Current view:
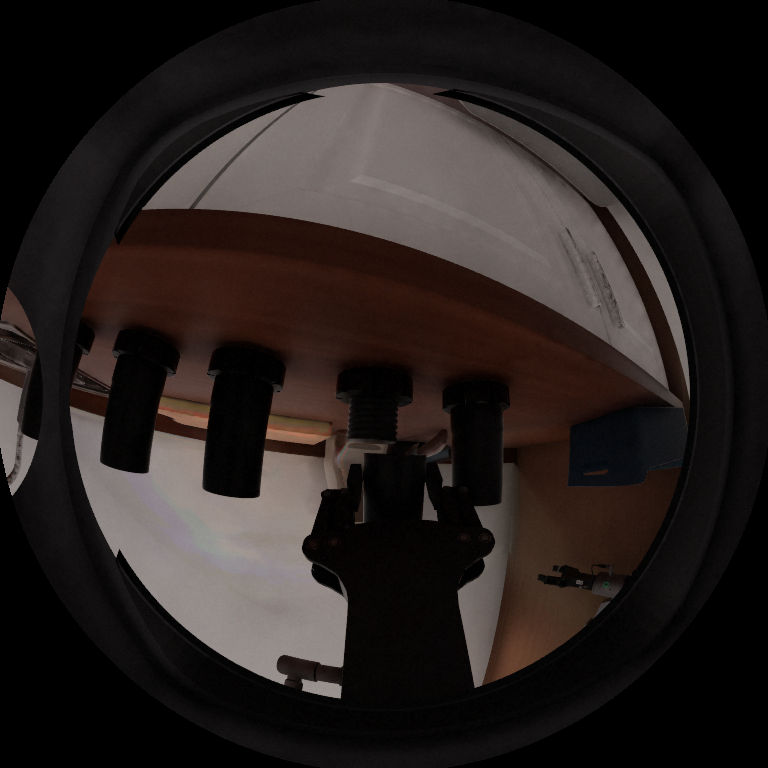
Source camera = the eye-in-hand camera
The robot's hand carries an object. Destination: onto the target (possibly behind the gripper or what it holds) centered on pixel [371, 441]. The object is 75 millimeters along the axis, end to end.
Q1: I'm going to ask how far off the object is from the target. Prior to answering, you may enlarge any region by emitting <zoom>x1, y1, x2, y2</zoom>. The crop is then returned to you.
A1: <zoom>290, 410, 480, 600</zoom>
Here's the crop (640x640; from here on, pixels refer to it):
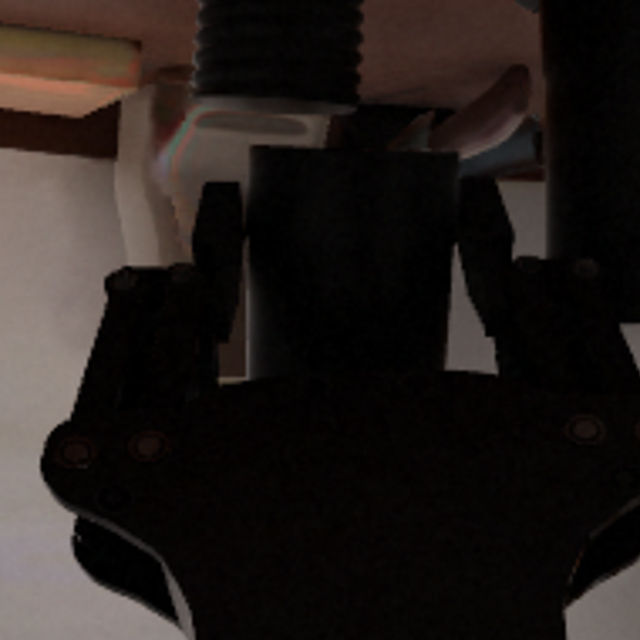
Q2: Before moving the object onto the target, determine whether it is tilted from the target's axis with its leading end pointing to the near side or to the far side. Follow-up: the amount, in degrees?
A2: Near side, 3°
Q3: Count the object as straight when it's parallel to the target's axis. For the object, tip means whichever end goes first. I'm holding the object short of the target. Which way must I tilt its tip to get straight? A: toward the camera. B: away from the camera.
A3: B
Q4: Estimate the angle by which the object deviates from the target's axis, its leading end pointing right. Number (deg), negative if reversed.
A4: -1
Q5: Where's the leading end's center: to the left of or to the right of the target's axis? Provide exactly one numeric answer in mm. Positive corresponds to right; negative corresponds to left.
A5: 17
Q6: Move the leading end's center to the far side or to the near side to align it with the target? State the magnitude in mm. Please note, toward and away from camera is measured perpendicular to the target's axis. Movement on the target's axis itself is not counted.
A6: Can't tell exactly from this view: probably between 22 mm to the near side and 6 mm to the far side. I'd look again from closer, or from another side.
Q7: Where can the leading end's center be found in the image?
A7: (354, 148)
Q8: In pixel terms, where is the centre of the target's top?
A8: (273, 106)
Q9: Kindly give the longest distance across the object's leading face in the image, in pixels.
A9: 210 px
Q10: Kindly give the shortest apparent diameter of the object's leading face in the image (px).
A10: 4 px
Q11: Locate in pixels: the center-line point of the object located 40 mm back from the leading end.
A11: (347, 338)
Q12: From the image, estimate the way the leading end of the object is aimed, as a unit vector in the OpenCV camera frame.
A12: [0.04, -0.97, 0.25]
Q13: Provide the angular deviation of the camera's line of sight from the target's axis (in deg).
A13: 85°
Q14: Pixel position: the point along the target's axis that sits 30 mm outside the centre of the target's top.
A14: (265, 251)
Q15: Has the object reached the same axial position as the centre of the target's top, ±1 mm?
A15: No
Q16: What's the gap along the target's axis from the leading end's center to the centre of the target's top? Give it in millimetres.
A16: 8 mm
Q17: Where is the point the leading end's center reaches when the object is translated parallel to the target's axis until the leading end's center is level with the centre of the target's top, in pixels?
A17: (355, 110)
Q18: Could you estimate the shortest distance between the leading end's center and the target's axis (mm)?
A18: 17 mm
